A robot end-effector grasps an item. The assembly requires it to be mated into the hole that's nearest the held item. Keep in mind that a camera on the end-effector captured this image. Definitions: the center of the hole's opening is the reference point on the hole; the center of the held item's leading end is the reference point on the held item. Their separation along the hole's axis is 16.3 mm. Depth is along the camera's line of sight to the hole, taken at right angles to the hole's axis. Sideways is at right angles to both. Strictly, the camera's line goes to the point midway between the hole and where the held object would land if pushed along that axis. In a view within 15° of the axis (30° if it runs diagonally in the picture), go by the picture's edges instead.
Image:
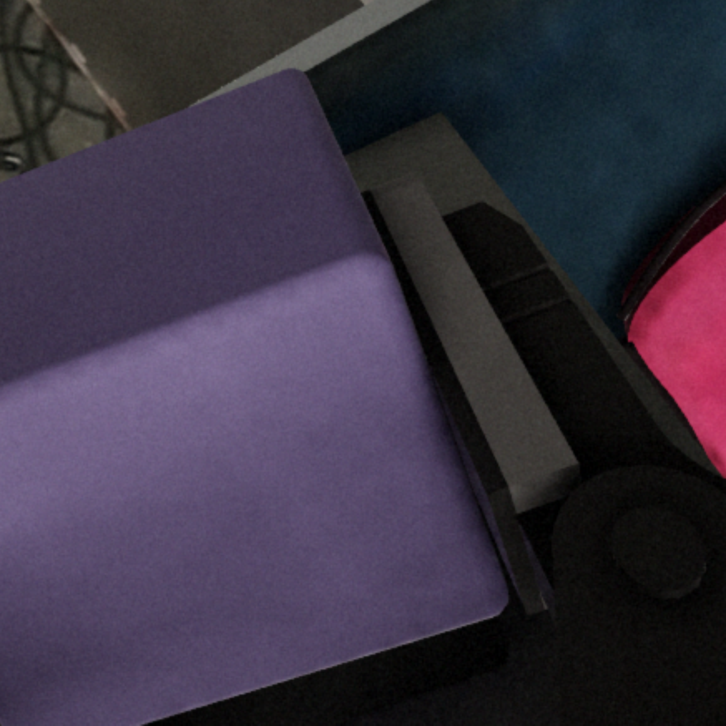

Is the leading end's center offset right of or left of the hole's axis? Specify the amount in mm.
right, 2.0 mm
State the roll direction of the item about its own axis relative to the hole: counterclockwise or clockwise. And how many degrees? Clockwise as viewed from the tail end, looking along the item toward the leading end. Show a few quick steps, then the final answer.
Across its leading end, its midline runs from (58, 576) to (447, 447)
Matched to the hole, that would run from (58, 577) to (447, 446)
So it's rolled about 0°
So: 0 degrees
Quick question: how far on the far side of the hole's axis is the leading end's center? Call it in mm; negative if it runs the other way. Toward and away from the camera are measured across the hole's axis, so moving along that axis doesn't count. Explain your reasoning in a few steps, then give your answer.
Leading end at (247, 513), hole at (261, 557)
Gap along the axis ≈ 16.3 mm
Pushed straight in, it lands at (297, 580)
Its miss has a component of 42.0 px closer to the camera
Scale that way ≈ 5.96 px/mm
Offset = 42.0 / 5.96 = 7.0 mm
So: -7.0
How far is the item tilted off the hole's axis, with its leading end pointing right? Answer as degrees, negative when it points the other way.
-5
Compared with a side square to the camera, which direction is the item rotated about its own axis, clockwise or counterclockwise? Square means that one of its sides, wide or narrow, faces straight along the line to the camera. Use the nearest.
clockwise
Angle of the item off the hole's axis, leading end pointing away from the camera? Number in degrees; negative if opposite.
-1
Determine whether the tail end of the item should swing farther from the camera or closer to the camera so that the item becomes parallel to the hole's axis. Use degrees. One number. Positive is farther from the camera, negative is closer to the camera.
-1
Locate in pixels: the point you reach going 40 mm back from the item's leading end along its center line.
(111, 270)
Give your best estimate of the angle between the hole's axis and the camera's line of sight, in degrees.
40 degrees
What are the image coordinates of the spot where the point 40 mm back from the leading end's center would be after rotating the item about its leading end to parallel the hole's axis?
(83, 294)
